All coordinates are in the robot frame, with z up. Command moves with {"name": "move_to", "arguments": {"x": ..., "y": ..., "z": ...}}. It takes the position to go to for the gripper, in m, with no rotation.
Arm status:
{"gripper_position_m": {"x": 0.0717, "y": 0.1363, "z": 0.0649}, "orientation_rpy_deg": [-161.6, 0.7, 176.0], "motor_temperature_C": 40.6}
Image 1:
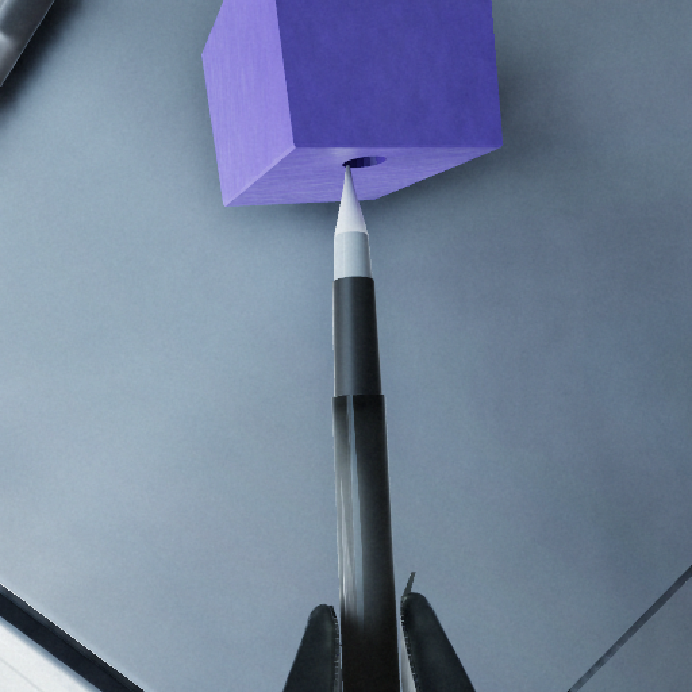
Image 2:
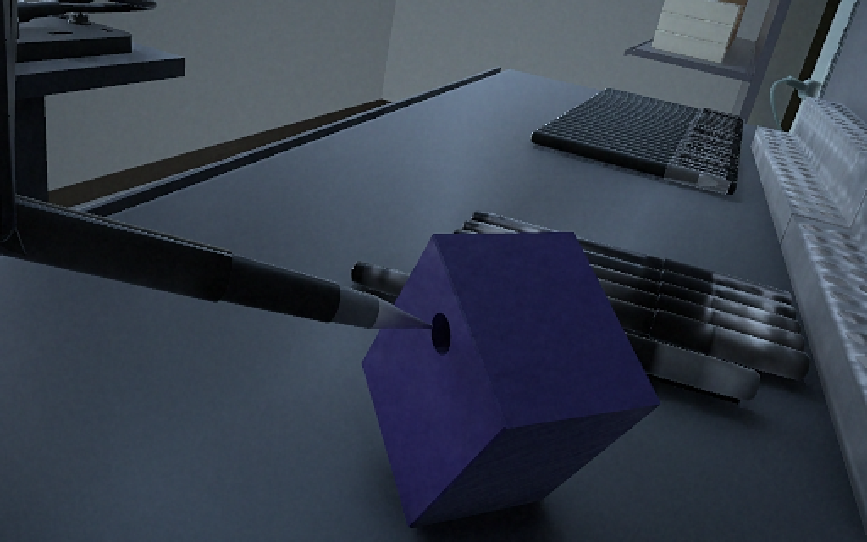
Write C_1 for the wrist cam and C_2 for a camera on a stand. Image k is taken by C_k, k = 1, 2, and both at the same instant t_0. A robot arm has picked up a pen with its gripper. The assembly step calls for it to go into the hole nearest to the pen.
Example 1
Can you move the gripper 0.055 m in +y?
{"name": "move_to", "arguments": {"x": 0.0717, "y": 0.1913, "z": 0.0649}}
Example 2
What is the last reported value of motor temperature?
40.6 C
